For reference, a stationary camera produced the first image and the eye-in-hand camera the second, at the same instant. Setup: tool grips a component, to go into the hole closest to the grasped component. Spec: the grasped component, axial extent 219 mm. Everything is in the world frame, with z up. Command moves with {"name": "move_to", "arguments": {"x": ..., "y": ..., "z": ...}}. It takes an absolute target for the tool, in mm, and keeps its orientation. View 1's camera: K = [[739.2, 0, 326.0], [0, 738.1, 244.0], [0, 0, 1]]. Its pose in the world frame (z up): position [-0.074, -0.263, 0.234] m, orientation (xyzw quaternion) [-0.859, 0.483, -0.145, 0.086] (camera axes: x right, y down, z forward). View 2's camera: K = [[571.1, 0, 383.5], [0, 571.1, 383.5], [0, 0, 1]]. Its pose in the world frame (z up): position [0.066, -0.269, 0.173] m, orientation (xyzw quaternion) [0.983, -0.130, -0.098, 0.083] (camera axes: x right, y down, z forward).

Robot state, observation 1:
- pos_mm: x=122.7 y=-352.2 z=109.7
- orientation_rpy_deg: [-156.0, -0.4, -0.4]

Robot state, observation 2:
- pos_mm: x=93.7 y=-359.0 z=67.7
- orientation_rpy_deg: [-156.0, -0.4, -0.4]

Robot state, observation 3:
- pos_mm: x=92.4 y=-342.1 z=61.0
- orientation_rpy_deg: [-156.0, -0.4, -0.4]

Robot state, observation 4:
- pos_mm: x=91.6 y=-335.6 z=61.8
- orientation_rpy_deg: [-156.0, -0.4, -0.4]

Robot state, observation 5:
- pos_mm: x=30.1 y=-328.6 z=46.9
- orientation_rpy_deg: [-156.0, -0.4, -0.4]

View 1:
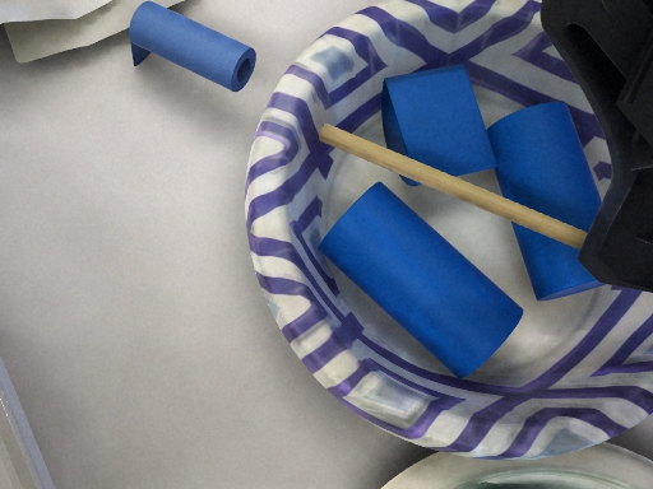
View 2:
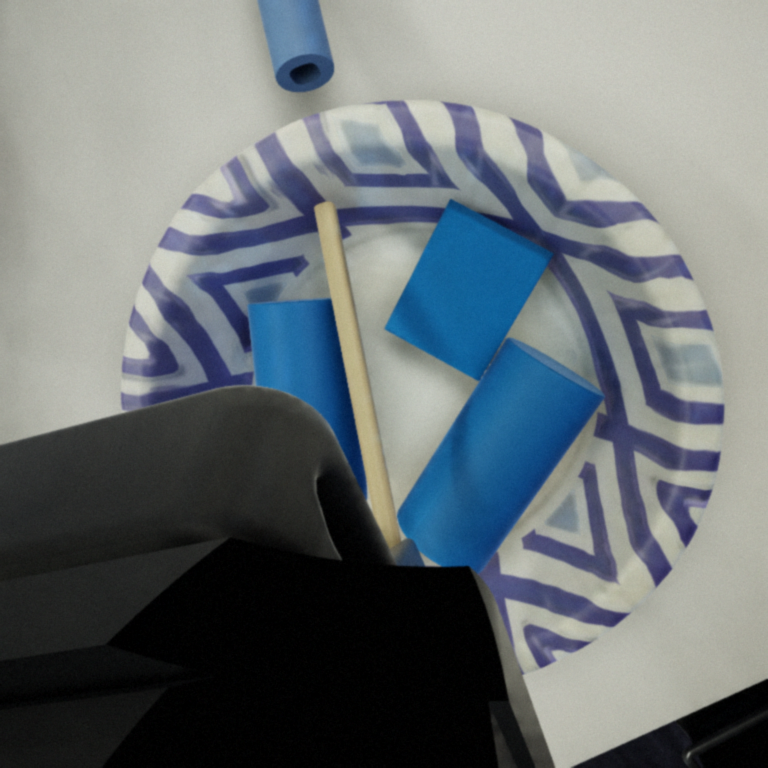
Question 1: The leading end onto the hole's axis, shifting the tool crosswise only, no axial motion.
{"name": "move_to", "arguments": {"x": 34.6, "y": -327.4, "z": 52.8}}

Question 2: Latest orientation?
[-156.0, -0.4, -0.4]

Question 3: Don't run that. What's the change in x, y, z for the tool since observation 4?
x=-61.5 y=7.0 z=-14.9

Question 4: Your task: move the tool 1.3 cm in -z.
{"name": "move_to", "arguments": {"x": 30.1, "y": -328.6, "z": 33.9}}
